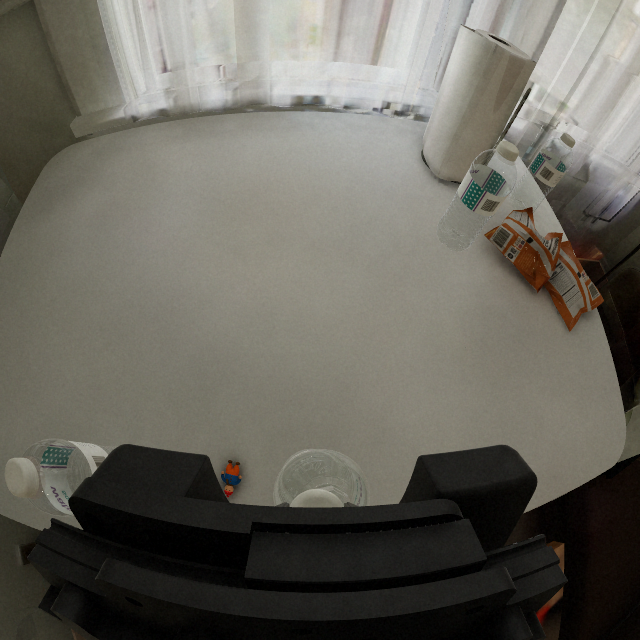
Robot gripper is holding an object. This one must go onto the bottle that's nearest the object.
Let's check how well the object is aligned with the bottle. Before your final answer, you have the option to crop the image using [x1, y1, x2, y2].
[250, 440, 380, 570]
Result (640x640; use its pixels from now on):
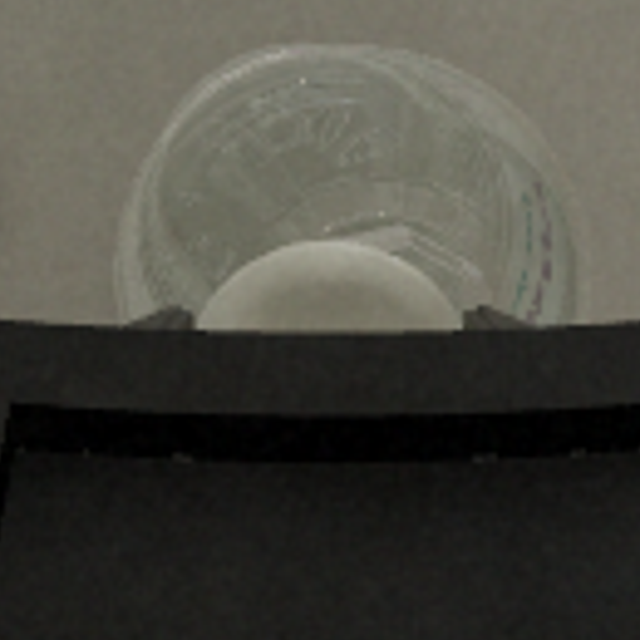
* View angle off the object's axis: 7 deg
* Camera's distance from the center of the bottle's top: 17.3 cm
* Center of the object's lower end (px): [329, 370]

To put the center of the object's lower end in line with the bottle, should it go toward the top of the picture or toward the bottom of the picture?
Up
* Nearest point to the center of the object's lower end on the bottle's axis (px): [398, 344]

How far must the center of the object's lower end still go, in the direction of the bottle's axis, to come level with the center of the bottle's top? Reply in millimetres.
Unclear from nearly end-on: probably 0 to 12 mm. A side view would help.
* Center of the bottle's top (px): [393, 336]
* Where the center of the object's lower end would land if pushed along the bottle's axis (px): [325, 362]
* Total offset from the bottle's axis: 7.6 mm
